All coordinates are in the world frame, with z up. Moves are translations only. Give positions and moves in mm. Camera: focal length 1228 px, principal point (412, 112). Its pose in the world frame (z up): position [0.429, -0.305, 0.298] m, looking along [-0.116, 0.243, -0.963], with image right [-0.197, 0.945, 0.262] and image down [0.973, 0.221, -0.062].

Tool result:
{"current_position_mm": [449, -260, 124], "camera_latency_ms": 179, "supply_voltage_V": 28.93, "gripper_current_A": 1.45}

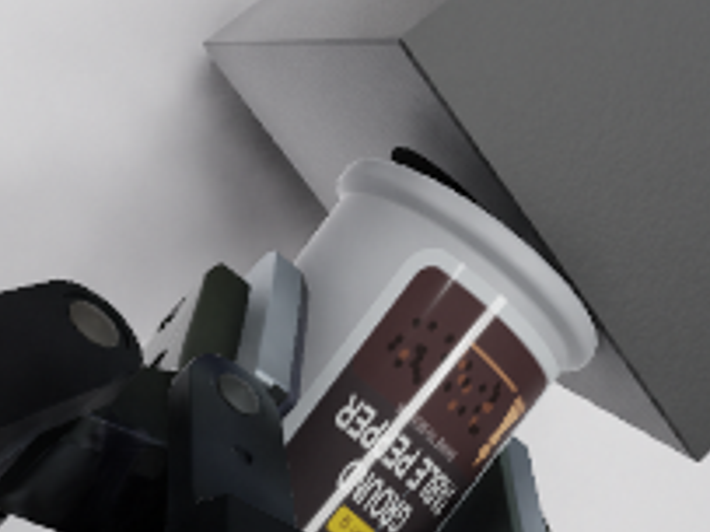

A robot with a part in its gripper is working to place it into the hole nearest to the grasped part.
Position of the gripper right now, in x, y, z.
[449, -260, 124]
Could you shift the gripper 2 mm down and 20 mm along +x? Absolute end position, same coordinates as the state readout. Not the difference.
[469, -260, 122]
